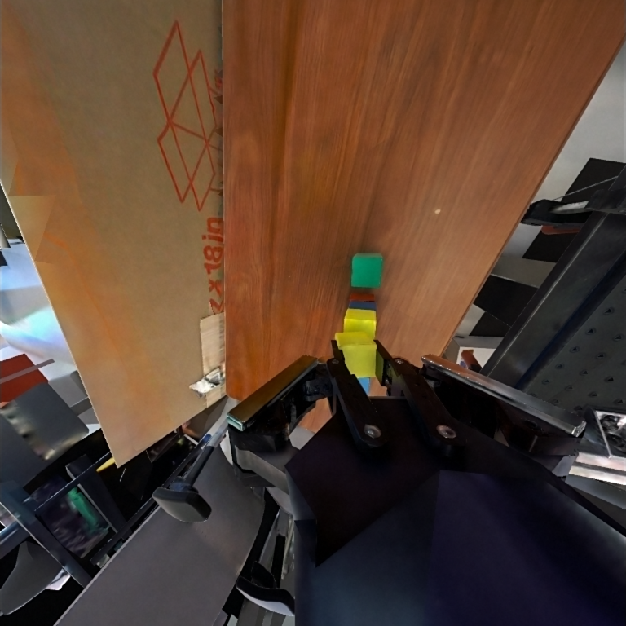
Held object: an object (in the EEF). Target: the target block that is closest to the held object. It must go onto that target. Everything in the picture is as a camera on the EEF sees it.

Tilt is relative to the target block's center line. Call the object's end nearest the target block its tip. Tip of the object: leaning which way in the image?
Left
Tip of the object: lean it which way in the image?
Right
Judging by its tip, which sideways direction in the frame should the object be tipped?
Right
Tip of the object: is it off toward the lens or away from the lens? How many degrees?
Away from the lens, 9.7°
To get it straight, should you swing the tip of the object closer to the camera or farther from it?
closer
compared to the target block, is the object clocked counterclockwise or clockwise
counterclockwise
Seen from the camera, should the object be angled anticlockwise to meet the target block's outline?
No
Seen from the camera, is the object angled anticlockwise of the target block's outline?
Yes
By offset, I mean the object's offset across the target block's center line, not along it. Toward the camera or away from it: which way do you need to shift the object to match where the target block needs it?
Away
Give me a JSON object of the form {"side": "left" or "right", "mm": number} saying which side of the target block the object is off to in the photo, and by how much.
{"side": "left", "mm": 6.0}
